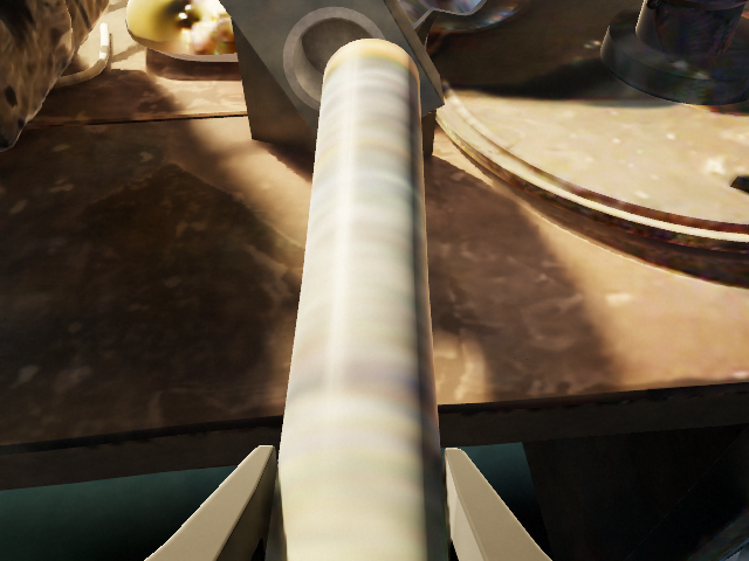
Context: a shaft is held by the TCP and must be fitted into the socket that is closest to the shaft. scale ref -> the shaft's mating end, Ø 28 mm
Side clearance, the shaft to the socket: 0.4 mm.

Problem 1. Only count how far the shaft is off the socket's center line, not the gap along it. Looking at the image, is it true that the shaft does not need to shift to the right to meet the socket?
Yes
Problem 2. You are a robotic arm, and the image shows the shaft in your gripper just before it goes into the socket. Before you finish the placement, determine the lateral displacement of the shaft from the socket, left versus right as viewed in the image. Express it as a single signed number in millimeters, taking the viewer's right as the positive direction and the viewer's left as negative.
+11.3 mm
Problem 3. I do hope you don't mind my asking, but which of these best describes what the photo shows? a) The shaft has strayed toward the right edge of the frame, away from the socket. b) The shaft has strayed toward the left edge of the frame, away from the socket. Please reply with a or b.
a
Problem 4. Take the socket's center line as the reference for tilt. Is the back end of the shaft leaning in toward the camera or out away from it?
away
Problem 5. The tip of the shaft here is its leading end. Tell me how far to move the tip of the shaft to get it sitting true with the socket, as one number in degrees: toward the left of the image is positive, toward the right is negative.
-2.3°
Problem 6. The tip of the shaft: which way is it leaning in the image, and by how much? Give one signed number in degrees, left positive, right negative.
2.3°
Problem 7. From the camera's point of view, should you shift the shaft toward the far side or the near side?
The far side
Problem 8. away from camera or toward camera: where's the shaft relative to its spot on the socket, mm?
toward camera, 4.4 mm
